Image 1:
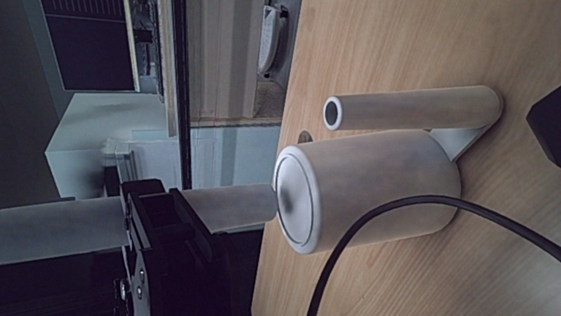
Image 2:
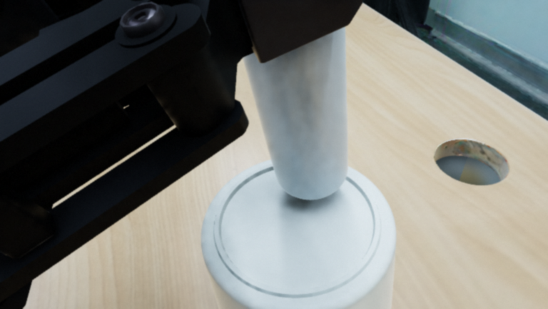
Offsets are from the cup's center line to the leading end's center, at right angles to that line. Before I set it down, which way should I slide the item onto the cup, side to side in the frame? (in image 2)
Left
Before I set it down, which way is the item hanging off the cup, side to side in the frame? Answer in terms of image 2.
Right
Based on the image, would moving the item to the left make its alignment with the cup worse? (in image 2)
No
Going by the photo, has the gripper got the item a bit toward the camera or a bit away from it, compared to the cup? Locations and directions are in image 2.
A bit away from the camera, 11.5 mm.
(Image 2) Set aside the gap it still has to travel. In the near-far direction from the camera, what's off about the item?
It's too far from the camera.
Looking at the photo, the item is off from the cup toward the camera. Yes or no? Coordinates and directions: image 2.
No
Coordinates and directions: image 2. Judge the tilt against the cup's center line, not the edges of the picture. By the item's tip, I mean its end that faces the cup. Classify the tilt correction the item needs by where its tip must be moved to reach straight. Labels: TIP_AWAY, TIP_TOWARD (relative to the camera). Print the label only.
TIP_TOWARD
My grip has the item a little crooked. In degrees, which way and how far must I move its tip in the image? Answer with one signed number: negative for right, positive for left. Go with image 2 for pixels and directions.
4°
